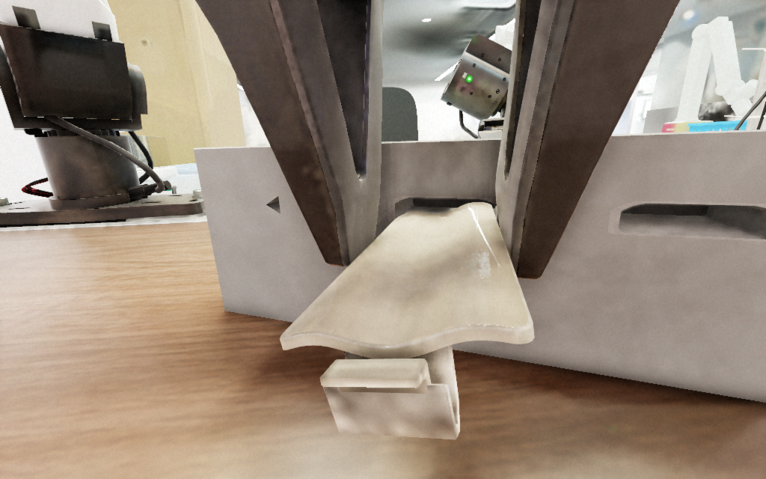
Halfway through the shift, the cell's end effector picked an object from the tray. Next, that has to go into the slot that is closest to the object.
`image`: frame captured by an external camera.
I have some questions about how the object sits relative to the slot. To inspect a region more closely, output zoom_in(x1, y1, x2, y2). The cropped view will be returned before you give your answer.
zoom_in(290, 150, 580, 440)
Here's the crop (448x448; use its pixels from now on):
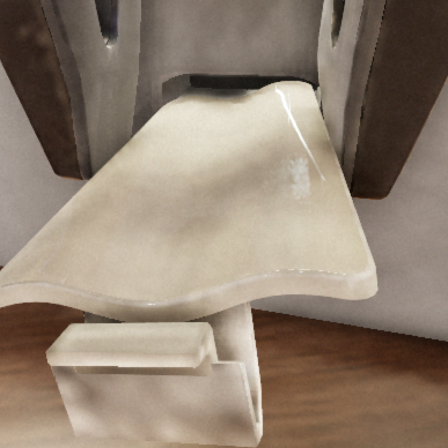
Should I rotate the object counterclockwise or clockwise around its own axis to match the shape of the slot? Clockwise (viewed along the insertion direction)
clockwise
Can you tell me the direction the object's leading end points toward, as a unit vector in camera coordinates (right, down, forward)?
[0.25, -0.29, 0.92]
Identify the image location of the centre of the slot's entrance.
(237, 94)
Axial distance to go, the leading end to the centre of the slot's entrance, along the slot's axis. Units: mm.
Unclear from nearly end-on: about 0 to 7 mm. A look from the side would settle it.
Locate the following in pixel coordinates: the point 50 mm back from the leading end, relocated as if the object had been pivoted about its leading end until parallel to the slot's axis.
(133, 245)
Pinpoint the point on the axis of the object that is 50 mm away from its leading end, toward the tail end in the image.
(176, 250)
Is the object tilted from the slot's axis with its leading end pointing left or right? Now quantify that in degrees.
left, 4 deg
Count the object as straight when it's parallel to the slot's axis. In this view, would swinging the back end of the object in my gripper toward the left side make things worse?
No
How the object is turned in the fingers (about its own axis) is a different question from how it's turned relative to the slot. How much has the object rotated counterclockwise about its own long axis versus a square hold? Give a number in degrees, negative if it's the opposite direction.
10
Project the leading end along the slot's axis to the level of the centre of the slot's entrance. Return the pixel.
(237, 94)
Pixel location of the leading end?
(235, 98)
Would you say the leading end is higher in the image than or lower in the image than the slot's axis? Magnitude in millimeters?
0.0 mm
